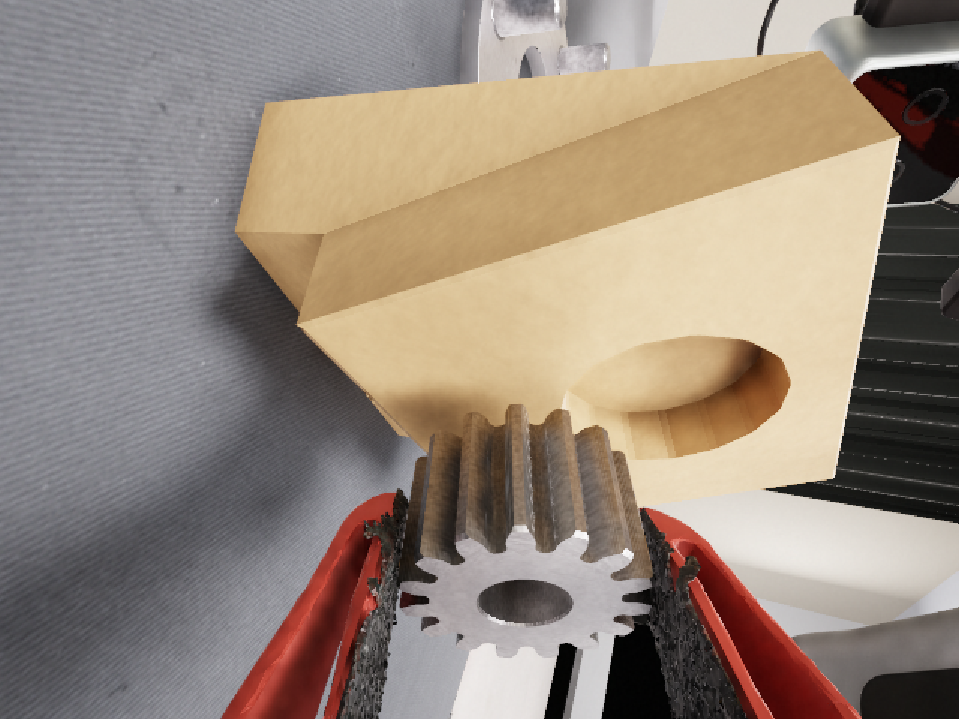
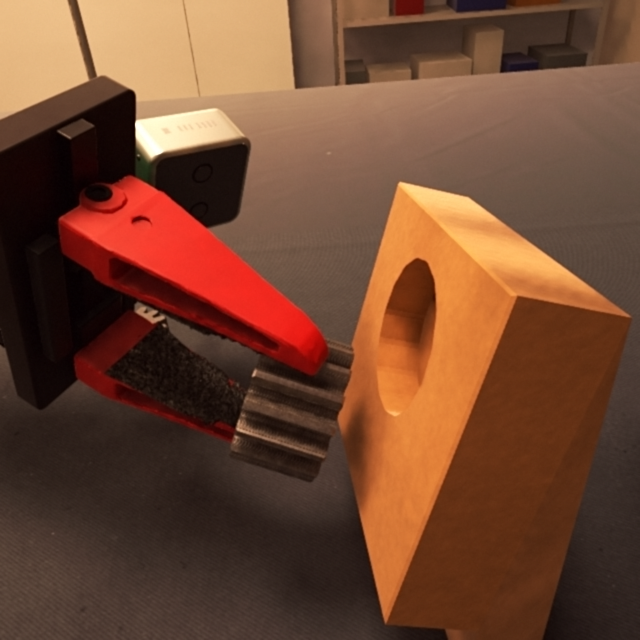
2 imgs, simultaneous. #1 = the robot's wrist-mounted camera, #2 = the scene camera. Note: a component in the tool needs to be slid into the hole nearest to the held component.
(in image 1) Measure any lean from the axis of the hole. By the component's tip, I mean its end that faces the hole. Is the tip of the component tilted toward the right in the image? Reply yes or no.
no
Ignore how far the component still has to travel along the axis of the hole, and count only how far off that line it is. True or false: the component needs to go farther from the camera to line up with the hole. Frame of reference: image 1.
False
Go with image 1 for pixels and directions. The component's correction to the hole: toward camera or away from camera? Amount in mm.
Toward camera, 1 mm.
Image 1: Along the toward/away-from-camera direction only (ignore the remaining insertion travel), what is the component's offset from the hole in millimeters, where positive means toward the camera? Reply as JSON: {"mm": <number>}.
{"mm": -1}
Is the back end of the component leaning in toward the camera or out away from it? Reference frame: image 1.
toward
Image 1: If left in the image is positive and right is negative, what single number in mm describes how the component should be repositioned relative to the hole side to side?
-31 mm
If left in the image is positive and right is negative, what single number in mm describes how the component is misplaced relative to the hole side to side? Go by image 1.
+31 mm
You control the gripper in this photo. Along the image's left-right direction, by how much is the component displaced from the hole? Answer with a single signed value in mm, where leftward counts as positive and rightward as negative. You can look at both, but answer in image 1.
+31 mm
